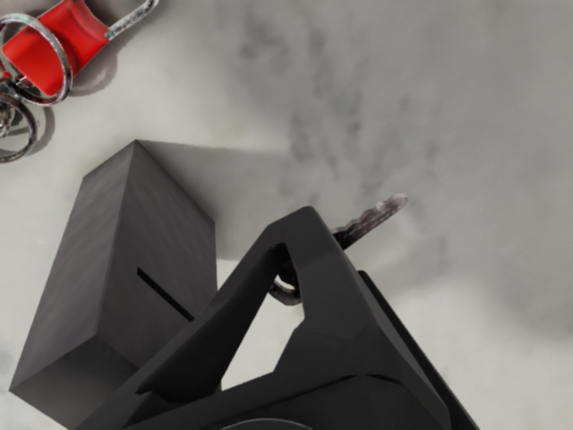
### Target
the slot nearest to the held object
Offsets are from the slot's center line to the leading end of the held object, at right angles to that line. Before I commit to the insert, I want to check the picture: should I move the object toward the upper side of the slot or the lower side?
Move it toward the upper side in the picture.
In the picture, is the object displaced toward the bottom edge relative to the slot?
Yes
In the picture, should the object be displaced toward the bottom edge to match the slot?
No
